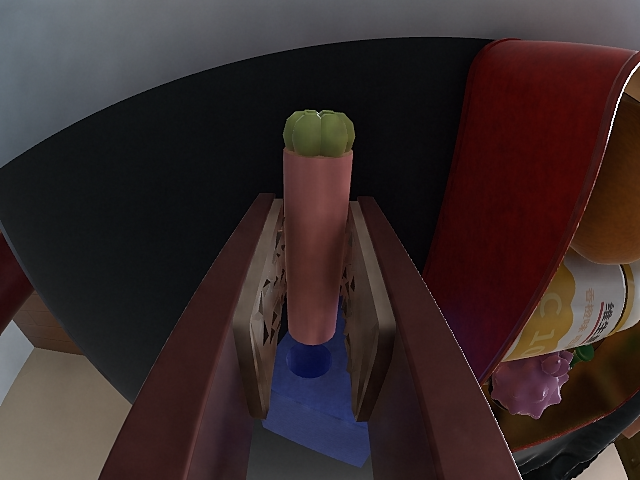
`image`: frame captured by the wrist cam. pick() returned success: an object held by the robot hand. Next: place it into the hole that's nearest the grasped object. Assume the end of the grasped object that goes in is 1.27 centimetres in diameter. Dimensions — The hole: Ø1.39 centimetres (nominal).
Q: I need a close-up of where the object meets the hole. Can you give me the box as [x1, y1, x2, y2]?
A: [110, 160, 430, 480]
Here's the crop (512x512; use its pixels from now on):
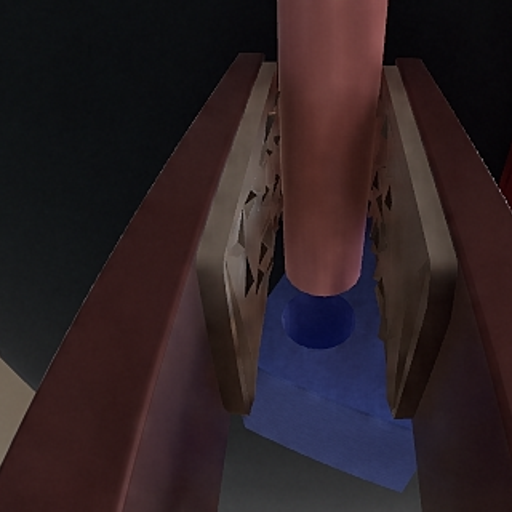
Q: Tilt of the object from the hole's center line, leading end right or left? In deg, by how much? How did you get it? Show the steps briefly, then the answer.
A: Leading end at (322, 273)
30 mm back along its center line: (328, 117)
If it were straight, that would be at (330, 122)
The difference has a component of 2.0 px left
At about 7.61 px/mm, that's 2.0 / 7.61 = 0.3 mm
Its back end leans asin(0.3 / 30) = 1° that way, so its leading end points right
Answer: Right, 1 degree
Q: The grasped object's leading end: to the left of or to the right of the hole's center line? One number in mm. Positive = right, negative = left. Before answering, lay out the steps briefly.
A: Leading end at (322, 273), hole at (318, 318)
Gap along the axis ≈ 14.0 mm
Pushed straight in, it lands at (320, 320)
Its miss has a component of 2.0 px right
Scale that way ≈ 5.3 px/mm
Offset = 2.0 / 5.3 = 0.4 mm
Answer: 0.4
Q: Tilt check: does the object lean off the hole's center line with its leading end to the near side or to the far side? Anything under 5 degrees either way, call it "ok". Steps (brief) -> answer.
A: If it were straight, the object would be seen about 40° from end-on
It's seen about 43° from end-on
Its back end leans 43 - 40 = 3° to the far side, so its leading end points to the near side
Answer: ok
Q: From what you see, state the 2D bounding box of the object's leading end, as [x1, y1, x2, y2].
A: [285, 248, 360, 302]
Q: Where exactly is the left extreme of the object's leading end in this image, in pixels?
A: (285, 272)
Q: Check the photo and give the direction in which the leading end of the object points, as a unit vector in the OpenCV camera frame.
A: [-0.04, 0.86, 0.50]
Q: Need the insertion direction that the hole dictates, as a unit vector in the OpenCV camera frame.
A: [-0.05, 0.84, 0.54]
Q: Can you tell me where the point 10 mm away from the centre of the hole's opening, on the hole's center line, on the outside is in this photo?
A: (320, 286)
